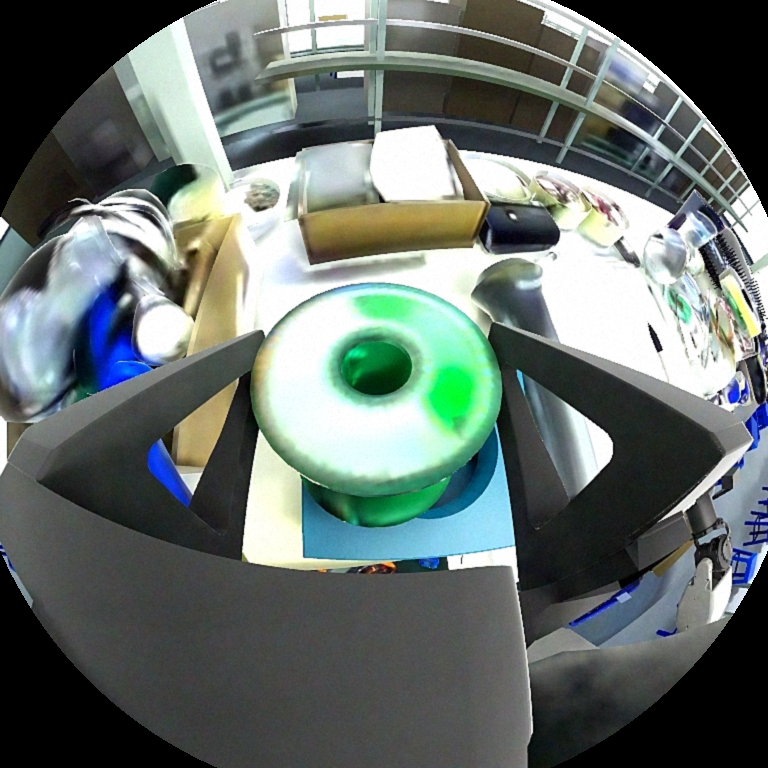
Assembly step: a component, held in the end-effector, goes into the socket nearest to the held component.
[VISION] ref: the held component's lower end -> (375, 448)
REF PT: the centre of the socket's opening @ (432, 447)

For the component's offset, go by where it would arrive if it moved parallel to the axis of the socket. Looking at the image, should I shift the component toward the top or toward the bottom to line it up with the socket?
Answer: Shift it toward the top of the image.

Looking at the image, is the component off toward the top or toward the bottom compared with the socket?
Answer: It's off toward the bottom of the image.

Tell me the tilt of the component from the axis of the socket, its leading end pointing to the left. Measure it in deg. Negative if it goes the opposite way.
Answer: -1

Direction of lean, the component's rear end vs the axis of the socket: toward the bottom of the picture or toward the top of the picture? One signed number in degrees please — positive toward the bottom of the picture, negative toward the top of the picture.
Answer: -16
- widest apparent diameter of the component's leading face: 156 px
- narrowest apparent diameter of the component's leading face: 145 px
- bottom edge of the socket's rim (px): (432, 519)
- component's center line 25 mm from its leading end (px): (375, 428)
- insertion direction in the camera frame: [-0.04, 0.28, 0.96]
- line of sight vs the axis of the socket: 12°
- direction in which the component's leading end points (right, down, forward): [-0.03, 0.54, 0.84]
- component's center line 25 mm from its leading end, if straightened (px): (376, 444)
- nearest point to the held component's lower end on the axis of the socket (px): (437, 446)
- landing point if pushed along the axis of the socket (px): (375, 449)
